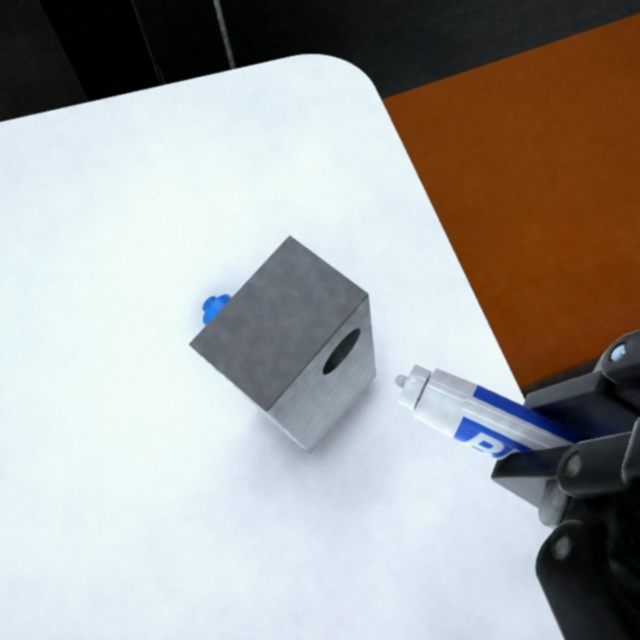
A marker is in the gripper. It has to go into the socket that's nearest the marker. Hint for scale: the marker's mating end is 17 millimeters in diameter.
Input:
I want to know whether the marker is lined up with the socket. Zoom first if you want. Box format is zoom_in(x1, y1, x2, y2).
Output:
zoom_in(290, 210, 640, 560)
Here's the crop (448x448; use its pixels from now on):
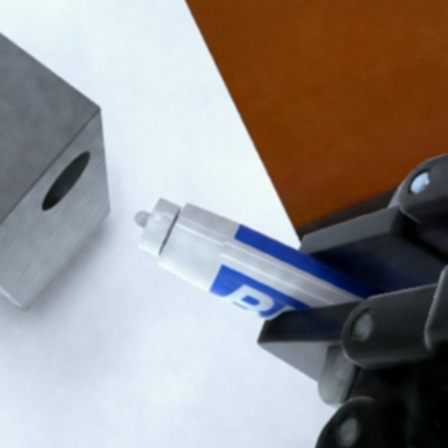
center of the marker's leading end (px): (135,215)
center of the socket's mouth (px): (66,181)
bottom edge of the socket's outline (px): (43,210)
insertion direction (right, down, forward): [-0.75, -0.59, 0.30]
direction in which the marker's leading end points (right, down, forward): [-0.88, -0.41, 0.26]
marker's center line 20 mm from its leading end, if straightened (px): (205,270)
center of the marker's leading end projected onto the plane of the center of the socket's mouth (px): (70,164)

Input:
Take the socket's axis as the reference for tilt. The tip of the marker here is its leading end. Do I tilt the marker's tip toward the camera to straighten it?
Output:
No.

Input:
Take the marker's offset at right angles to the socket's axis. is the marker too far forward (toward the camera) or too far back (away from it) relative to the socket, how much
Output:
too far forward, 6.7 mm

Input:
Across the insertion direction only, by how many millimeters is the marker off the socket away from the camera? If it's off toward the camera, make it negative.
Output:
-6.7 mm
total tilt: 13°
